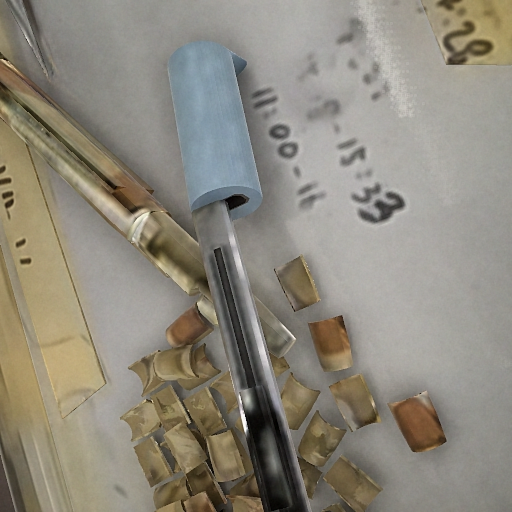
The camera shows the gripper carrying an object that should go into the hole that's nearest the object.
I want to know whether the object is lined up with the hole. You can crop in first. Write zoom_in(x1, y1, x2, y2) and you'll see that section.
zoom_in(100, 180, 280, 360)
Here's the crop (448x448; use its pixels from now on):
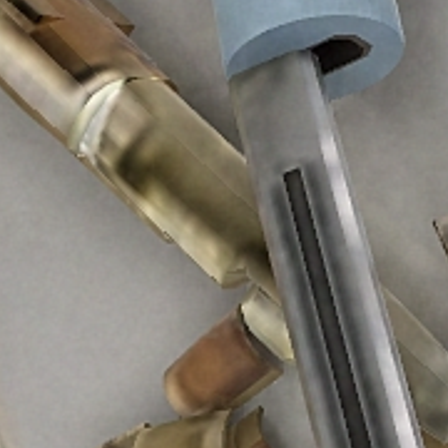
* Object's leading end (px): (272, 70)
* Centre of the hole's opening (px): (315, 62)
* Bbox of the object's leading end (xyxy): [227, 49, 318, 90]
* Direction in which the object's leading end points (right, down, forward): [-0.25, -0.90, 0.36]
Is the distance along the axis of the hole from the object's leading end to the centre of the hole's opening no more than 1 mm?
Yes
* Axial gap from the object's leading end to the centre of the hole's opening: 0.08 cm
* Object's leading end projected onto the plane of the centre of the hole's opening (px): (271, 64)
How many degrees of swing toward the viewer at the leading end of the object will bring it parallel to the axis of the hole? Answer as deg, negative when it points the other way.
-1
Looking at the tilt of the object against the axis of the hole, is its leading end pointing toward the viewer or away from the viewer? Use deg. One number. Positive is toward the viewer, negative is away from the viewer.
1
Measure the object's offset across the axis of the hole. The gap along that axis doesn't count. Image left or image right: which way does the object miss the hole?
Image left
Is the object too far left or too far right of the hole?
left
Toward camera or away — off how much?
1.4 mm toward the camera.
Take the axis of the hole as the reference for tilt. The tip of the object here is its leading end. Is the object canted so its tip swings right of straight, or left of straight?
Left
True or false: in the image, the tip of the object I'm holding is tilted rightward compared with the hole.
False
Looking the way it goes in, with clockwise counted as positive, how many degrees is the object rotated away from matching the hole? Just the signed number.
+11
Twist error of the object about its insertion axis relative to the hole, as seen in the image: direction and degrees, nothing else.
clockwise 11°
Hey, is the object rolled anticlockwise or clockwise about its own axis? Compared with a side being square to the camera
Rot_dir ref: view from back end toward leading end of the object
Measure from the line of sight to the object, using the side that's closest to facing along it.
Anticlockwise
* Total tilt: 4 degrees
